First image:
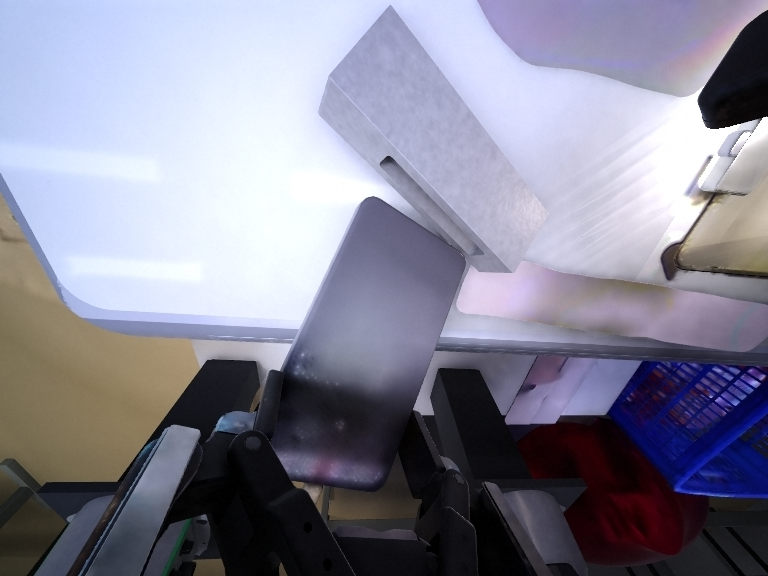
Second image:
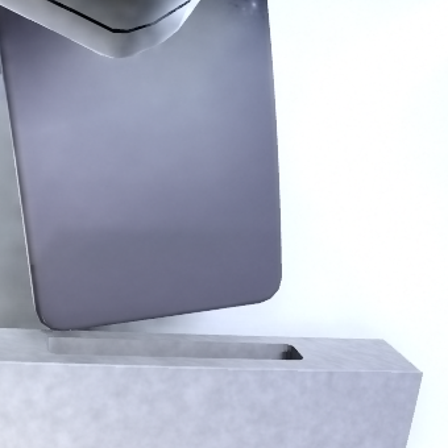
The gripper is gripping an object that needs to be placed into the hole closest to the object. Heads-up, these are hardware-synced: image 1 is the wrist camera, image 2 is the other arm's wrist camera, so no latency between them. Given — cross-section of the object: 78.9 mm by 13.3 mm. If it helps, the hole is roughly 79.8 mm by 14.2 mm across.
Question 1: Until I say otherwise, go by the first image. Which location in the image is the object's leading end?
[418, 228]

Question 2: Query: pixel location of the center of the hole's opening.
[434, 212]

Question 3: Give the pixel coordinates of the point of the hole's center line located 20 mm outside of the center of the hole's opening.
[416, 239]

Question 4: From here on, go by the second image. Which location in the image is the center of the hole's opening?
[176, 348]

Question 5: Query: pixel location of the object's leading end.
[160, 311]

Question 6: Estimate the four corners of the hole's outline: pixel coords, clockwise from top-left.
[44, 336], [291, 343], [306, 360], [48, 353]

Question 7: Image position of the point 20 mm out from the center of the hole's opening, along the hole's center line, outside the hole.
[183, 285]

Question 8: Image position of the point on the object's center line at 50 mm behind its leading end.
[148, 157]

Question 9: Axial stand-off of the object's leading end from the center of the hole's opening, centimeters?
0.7 cm

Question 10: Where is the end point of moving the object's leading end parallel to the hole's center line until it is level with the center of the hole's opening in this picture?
[158, 332]

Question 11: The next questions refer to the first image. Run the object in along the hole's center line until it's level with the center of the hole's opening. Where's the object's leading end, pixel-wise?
[424, 219]

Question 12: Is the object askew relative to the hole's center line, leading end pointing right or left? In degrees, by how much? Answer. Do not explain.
Left, 10.9°

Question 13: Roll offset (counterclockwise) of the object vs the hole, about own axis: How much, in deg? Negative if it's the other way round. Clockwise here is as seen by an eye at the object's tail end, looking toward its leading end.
0.9

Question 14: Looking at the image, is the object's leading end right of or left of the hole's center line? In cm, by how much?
Left, 0.3 cm

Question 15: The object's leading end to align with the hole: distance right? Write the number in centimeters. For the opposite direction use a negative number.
0.3

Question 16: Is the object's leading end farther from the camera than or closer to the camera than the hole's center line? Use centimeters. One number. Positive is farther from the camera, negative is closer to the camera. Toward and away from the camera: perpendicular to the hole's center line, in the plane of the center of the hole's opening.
1.5

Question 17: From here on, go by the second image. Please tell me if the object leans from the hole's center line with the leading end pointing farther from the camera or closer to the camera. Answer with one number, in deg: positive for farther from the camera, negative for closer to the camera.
6.5
